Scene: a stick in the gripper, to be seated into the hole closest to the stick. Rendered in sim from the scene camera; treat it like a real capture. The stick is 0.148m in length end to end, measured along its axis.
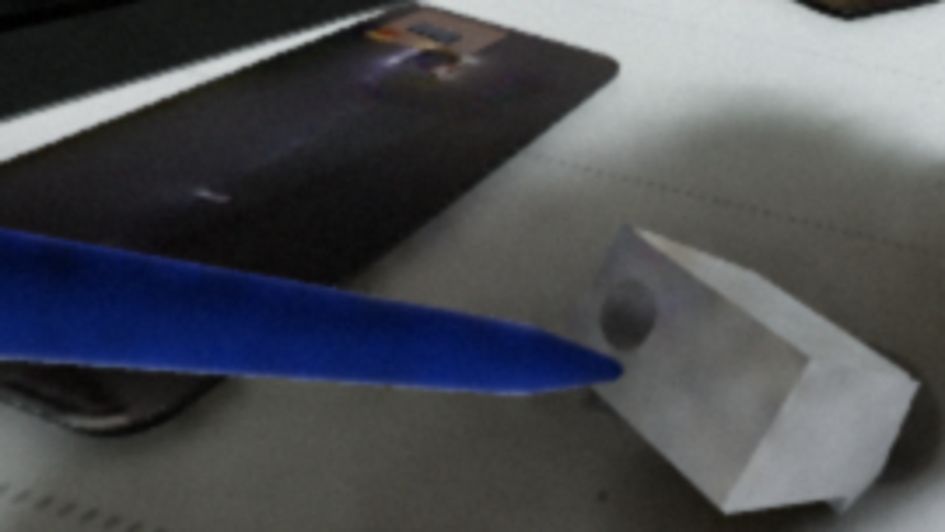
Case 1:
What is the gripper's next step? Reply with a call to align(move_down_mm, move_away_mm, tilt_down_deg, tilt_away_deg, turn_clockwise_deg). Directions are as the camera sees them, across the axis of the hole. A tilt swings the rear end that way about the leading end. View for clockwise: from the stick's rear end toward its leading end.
align(-6.0, 4.9, 0, 0, 0)
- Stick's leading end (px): x=620, y=371
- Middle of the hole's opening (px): x=627, y=314
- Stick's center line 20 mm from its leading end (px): x=453, y=349
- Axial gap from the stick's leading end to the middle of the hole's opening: 5.1 mm
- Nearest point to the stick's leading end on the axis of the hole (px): x=596, y=307
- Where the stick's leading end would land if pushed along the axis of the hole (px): x=651, y=375
